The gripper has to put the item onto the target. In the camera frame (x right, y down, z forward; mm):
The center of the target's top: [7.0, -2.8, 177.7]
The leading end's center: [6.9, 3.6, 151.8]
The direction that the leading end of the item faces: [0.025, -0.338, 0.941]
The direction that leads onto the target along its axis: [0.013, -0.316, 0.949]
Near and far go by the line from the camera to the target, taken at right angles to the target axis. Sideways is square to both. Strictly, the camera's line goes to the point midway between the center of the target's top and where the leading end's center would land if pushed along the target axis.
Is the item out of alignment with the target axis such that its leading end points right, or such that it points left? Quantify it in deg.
1° right
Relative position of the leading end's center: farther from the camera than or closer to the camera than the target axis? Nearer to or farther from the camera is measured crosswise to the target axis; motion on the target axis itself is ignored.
closer
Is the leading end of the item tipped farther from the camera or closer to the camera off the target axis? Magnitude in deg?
1° closer
